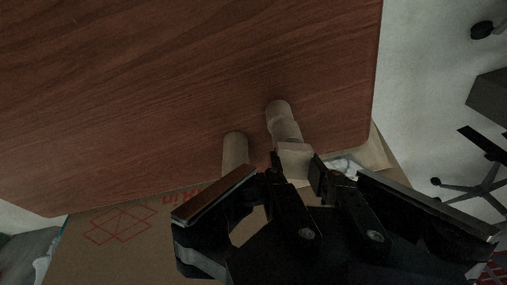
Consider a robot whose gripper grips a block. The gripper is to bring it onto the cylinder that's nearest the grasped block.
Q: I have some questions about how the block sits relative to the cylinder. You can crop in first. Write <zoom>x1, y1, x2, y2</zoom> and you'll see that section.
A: <zoom>220, 120, 320, 220</zoom>
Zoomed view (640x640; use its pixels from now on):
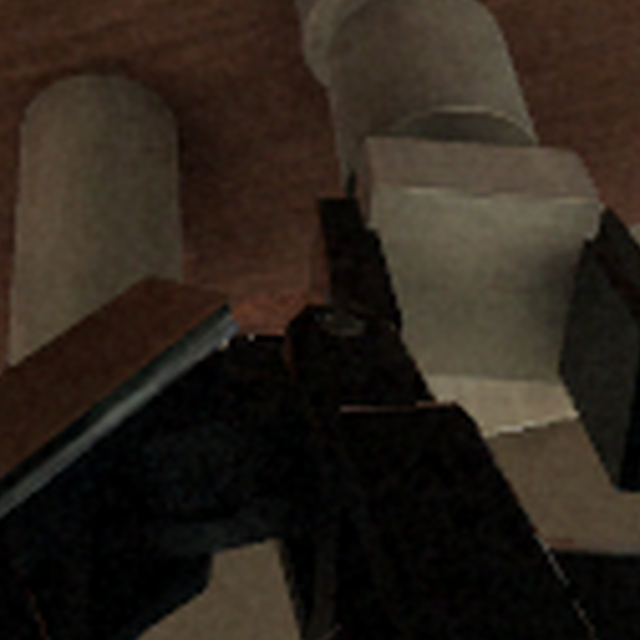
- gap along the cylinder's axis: 0.73 cm
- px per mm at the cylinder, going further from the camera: 4.8
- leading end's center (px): (454, 232)

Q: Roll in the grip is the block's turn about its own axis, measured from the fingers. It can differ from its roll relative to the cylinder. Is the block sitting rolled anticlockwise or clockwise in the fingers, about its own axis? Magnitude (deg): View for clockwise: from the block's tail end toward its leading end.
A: 1.6 deg clockwise
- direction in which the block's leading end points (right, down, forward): [0.03, -0.46, 0.89]
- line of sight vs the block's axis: 32.6 deg
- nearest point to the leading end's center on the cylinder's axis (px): (453, 221)
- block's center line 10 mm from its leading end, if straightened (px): (467, 285)

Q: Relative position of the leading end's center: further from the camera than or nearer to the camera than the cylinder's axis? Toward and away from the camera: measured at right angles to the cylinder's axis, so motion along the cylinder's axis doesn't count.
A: further

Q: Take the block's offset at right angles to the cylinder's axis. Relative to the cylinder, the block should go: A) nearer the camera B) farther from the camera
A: A
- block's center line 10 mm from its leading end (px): (465, 271)

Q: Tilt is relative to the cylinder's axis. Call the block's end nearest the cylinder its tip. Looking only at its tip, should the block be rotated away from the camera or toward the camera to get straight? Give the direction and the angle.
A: Toward the camera, 15.1°

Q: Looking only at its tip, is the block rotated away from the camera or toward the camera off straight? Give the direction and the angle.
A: Away from the camera, 15.1°
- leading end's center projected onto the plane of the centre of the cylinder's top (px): (446, 196)
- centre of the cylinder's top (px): (444, 185)
